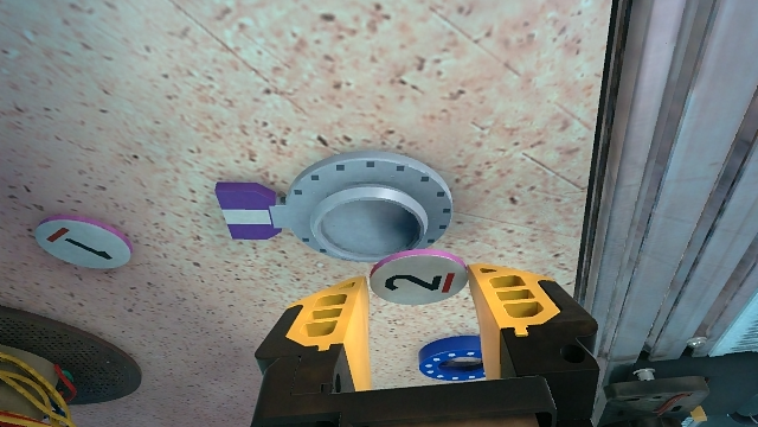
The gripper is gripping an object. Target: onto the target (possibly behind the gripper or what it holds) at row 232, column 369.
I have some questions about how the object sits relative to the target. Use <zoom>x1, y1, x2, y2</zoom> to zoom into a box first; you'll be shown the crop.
<zoom>260, 47, 640, 427</zoom>
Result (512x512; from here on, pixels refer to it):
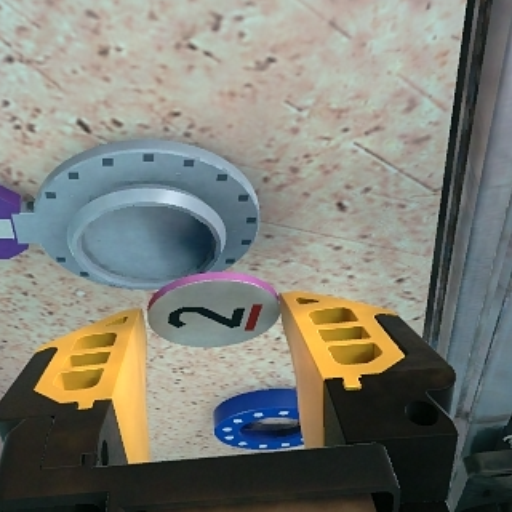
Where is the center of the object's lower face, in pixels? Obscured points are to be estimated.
[212, 307]
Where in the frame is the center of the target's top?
[146, 249]
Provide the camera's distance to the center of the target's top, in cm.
19.7 cm
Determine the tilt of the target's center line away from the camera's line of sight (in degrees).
54
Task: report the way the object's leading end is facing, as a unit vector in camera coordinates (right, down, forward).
[-0.03, -0.79, 0.62]
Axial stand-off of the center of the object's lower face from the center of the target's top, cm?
1.65 cm
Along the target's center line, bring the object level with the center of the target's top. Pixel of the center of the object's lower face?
[209, 262]
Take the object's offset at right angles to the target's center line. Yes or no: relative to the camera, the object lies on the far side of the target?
Yes
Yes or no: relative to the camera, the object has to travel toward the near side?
Yes
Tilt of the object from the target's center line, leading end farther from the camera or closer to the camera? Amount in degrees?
0 deg
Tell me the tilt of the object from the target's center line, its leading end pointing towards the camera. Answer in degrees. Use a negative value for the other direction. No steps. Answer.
0
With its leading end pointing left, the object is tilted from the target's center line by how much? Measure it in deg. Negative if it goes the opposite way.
1
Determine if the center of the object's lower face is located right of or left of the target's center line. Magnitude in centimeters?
1.97 cm right
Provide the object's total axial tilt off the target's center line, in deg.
1
